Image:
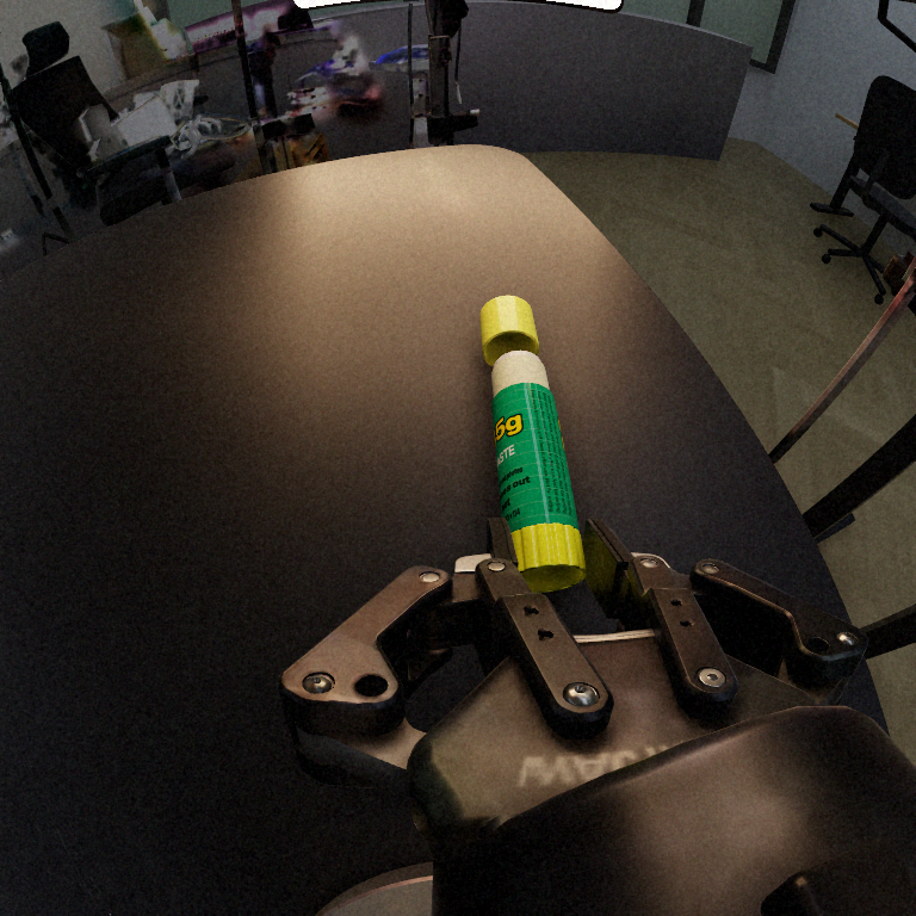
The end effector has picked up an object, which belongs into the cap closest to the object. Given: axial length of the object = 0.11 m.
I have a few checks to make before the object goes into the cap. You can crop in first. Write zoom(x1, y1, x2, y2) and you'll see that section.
zoom(370, 240, 660, 530)
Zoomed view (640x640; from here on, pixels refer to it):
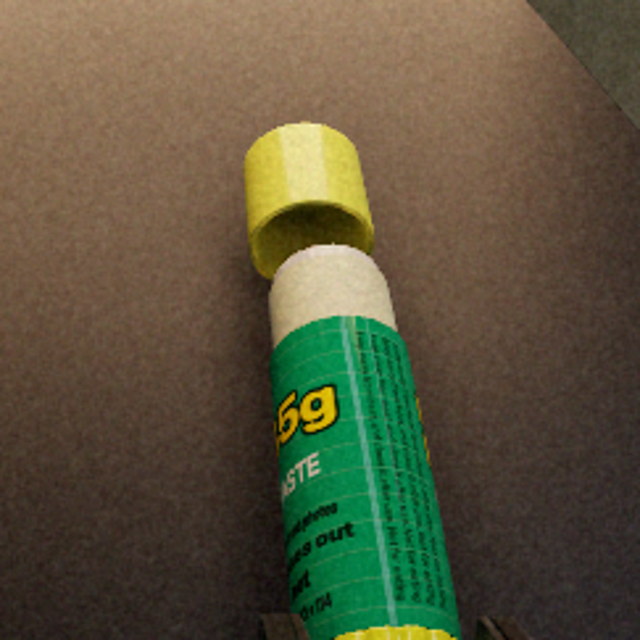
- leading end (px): (326, 283)
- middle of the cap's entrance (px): (312, 247)
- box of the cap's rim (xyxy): [254, 205, 369, 285]
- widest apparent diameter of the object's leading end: 109 px
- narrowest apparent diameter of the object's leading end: 78 px
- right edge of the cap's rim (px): (370, 240)
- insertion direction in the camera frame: [-0.02, -0.85, 0.53]
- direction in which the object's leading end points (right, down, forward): [-0.03, -0.82, 0.58]
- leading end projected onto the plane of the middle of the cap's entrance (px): (320, 239)
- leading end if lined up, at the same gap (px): (317, 291)
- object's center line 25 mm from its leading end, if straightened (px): (337, 370)

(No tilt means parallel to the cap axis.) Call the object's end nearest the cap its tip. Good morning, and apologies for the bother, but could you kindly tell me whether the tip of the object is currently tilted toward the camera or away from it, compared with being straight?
Away

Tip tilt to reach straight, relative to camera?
3° toward the camera.

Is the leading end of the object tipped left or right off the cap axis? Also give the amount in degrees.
1° left
